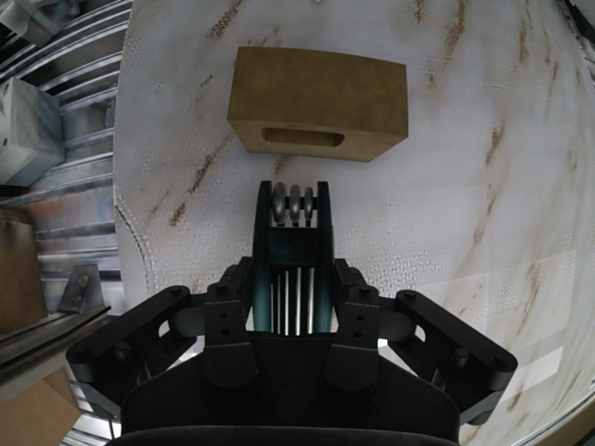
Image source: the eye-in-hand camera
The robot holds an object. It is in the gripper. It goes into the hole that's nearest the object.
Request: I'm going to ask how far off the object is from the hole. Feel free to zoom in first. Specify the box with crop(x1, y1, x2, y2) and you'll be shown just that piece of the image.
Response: crop(160, 70, 480, 390)
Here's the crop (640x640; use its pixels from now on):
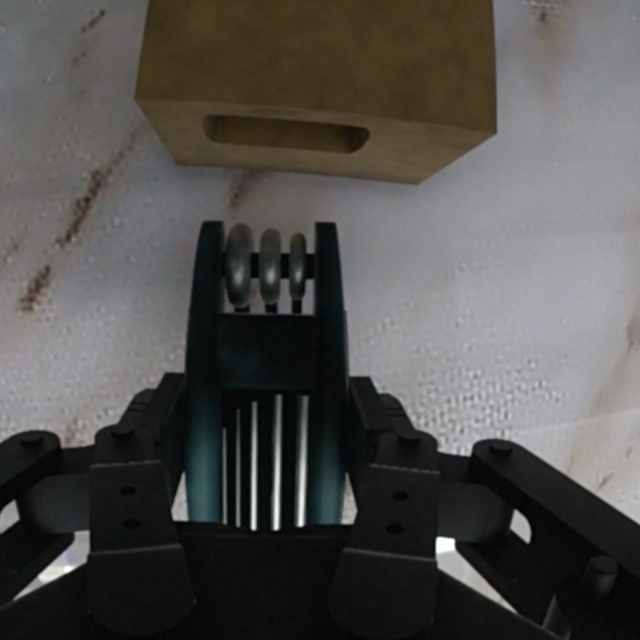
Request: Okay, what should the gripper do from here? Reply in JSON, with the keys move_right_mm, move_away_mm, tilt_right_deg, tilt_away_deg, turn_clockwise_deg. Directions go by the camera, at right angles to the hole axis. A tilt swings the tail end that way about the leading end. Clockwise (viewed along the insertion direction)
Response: {"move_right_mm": 2.4, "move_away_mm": 9.3, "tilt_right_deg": -3, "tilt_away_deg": 0, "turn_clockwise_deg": 3}
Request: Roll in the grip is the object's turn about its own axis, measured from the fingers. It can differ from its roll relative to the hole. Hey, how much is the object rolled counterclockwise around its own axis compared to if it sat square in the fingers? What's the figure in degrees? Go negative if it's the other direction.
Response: 2
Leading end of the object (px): x=269, y=221
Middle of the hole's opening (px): x=284, y=135
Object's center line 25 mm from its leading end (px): x=267, y=318
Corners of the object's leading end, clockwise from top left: x=199, y=218, x=338, y=219, x=334, y=224, x=205, y=223
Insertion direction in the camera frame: [0.07, -1.00, -0.02]
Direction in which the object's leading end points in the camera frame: [0.02, -1.00, -0.03]
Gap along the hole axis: 25.9 mm
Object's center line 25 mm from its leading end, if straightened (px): x=262, y=318
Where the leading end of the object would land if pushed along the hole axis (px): x=276, y=124
